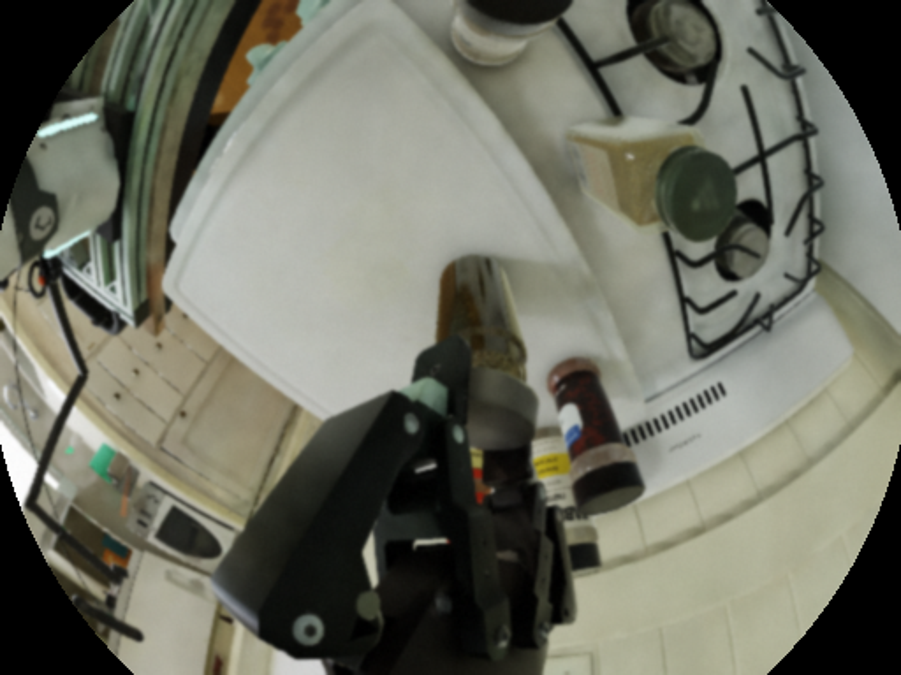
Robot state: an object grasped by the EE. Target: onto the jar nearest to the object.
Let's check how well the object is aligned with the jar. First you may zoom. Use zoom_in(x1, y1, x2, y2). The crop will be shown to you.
zoom_in(390, 310, 570, 490)
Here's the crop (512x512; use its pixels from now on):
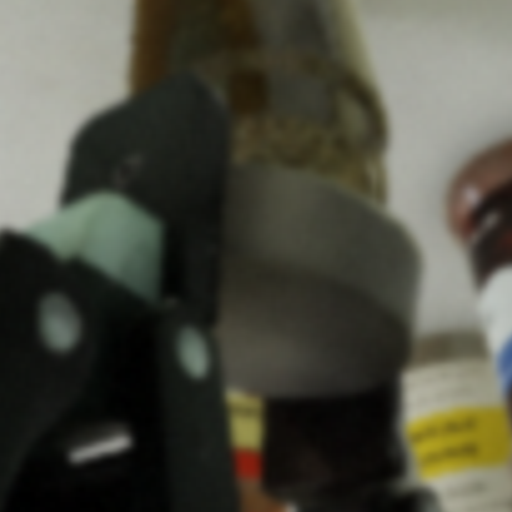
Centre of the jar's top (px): [262, 207]
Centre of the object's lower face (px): [266, 254]
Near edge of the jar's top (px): [254, 112]
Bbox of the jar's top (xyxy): [136, 113, 389, 283]
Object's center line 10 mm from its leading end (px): [253, 315]
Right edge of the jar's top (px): [390, 194]
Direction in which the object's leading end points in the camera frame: [0.23, -0.74, 0.63]
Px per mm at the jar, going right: 6.5
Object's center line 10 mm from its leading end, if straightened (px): [270, 310]
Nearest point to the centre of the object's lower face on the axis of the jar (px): [267, 263]
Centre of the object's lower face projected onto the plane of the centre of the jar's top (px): [261, 197]
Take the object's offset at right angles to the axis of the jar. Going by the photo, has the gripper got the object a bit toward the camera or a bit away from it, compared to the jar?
A bit toward the camera, 2.2 mm.
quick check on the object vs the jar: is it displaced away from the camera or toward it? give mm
toward the camera, 2.2 mm
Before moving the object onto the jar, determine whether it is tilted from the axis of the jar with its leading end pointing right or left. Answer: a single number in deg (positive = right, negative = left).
14
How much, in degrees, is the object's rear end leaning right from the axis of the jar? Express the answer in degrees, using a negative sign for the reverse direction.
-14
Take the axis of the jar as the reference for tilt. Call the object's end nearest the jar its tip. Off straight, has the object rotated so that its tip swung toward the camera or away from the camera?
Toward the camera
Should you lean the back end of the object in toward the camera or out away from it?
toward
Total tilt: 16 deg
